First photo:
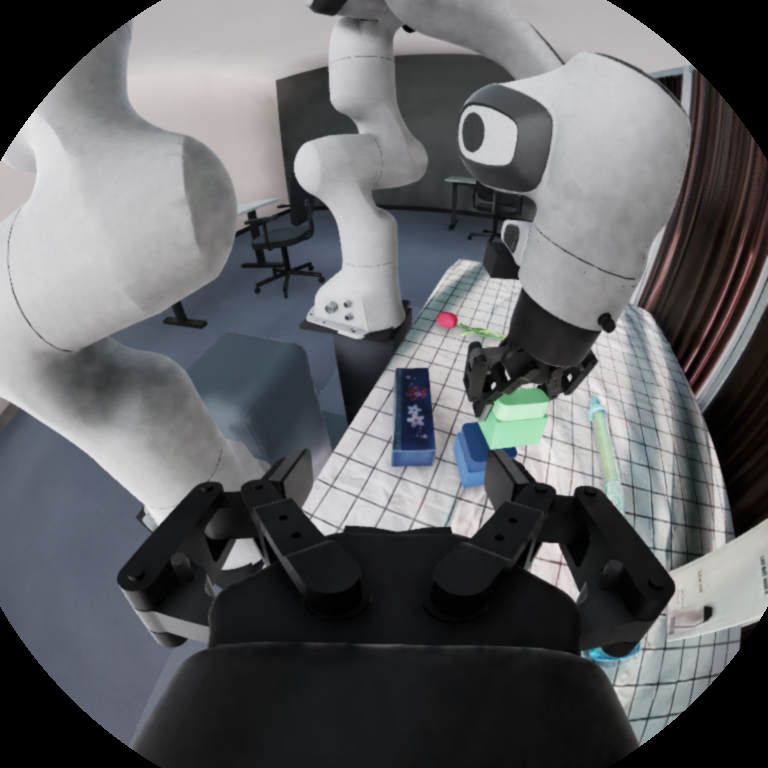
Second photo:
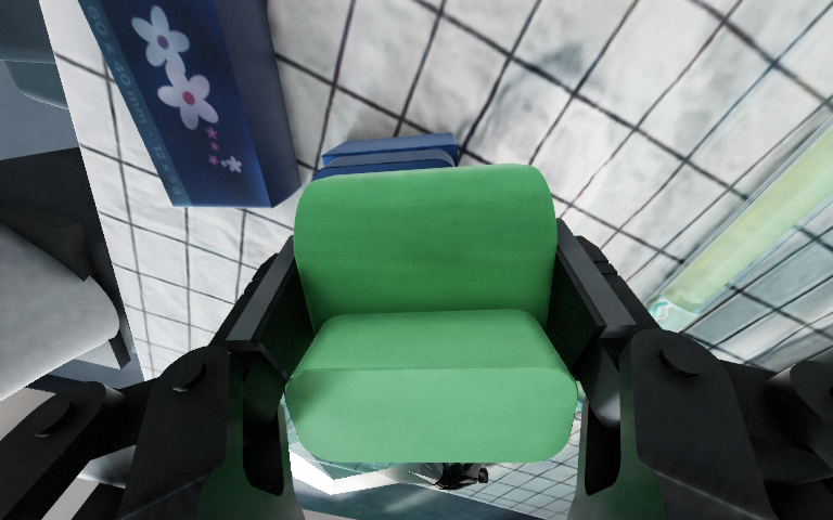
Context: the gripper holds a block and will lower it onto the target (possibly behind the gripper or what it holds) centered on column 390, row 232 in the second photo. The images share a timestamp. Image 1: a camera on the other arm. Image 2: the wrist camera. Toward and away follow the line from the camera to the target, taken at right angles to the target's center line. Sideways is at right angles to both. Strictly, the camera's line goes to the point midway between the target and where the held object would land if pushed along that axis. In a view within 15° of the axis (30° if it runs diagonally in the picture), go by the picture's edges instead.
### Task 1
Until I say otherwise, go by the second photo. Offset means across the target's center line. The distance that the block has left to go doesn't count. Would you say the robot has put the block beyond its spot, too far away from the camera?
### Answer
No

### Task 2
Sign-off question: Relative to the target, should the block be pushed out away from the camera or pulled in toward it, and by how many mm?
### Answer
Out away from the camera, 3.3 mm

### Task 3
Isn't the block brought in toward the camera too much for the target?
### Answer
Yes

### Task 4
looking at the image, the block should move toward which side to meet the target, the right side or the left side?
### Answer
the left side

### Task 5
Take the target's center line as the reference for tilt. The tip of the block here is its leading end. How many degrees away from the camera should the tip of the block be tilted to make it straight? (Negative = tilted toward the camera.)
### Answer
-11°

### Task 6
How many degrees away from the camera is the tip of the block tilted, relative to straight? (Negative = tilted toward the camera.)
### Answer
11°

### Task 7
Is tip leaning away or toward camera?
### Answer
away
